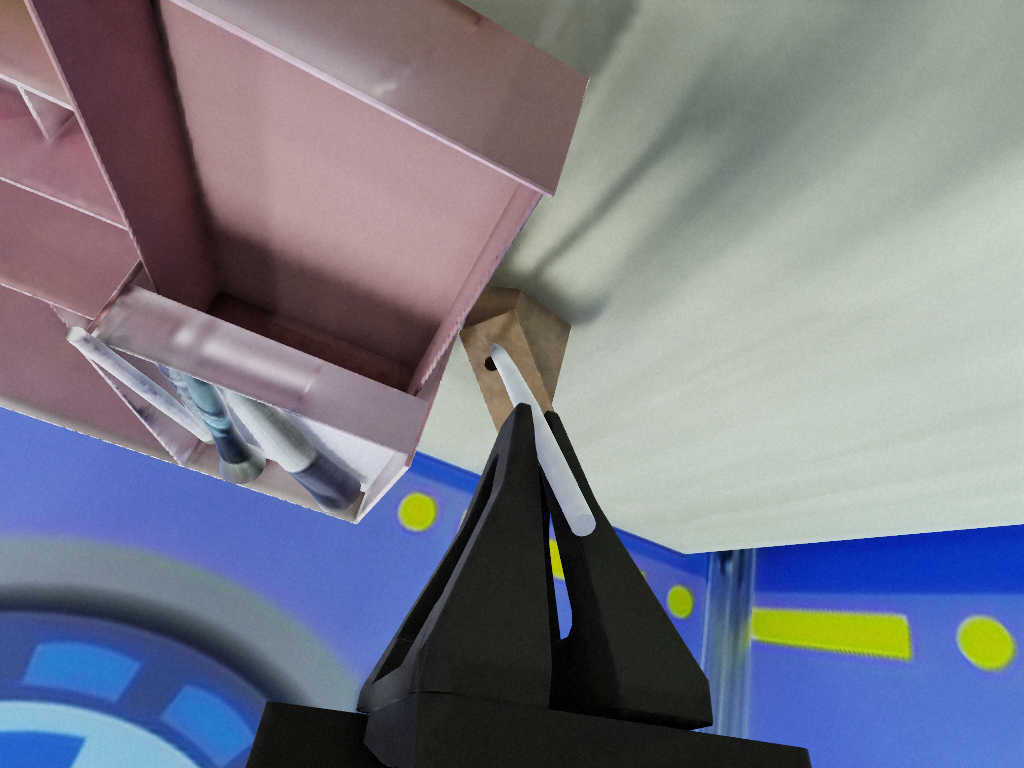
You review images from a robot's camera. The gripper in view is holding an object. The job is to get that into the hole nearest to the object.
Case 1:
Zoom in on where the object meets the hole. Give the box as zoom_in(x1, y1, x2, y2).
zoom_in(440, 290, 540, 390)
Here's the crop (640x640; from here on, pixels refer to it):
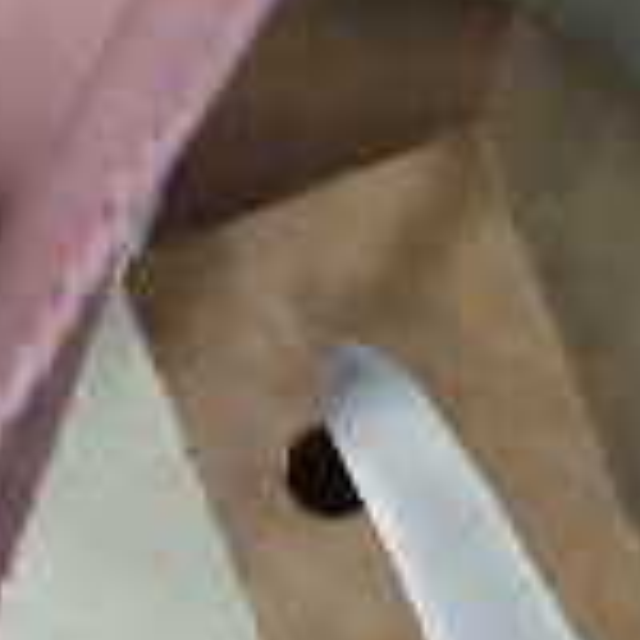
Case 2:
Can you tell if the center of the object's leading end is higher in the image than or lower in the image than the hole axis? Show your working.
Leading end at (346, 362), hole at (330, 469)
Gap along the axis ≈ 2.9 mm
Pushed straight in, it lands at (346, 365)
Its miss has a component of 103.8 px up in the image
Scale that way ≈ 14.46 px/mm
Offset = 103.8 / 14.46 = 7.2 mm
Answer: Higher
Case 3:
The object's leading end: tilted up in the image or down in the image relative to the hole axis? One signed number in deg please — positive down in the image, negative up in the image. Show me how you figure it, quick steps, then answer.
Leading end at (346, 362)
50 mm back along its center line: (457, 577)
If it were straight, that would be at (352, 301)
The difference has a component of 273.9 px down in the image
At about 18.53 px/mm, that's 273.9 / 18.53 = 14.8 mm
Its rear end leans asin(14.8 / 50) = 17° that way, so its leading end points up in the image
Answer: -17
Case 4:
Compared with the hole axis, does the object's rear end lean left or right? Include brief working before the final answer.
Leading end at (346, 362)
50 mm back along its center line: (457, 577)
If it were straight, that would be at (352, 301)
The difference has a component of 106.5 px right
At about 18.52 px/mm, that's 106.5 / 18.52 = 5.8 mm
Its rear end leans asin(5.8 / 50) = 7° that way, so its leading end points left
Answer: Right
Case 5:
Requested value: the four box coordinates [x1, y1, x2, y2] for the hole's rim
[281, 420, 380, 517]
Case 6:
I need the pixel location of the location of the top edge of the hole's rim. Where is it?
(330, 419)
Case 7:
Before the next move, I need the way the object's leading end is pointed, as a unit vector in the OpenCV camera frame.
[-0.15, -0.30, 0.94]
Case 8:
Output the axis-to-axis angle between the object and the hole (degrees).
18
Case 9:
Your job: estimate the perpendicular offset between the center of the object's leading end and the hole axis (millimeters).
7.3
